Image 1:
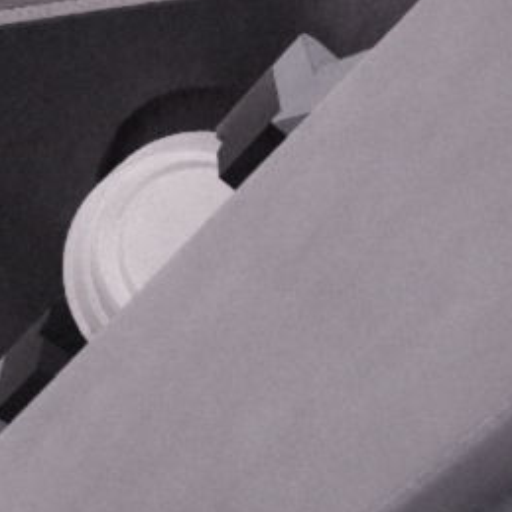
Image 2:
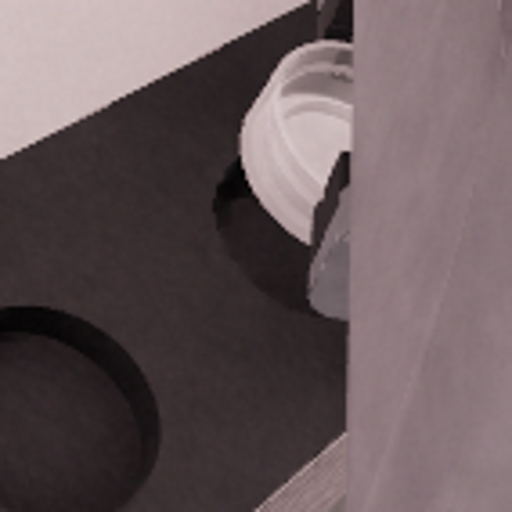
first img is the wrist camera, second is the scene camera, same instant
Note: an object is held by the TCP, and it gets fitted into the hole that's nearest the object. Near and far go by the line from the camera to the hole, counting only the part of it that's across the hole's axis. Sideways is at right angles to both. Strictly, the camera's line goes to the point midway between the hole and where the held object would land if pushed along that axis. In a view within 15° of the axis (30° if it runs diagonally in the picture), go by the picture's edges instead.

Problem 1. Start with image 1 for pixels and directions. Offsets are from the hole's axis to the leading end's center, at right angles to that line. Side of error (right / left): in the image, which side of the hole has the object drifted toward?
Right
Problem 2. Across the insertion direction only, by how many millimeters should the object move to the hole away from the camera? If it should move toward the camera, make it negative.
-1.5 mm
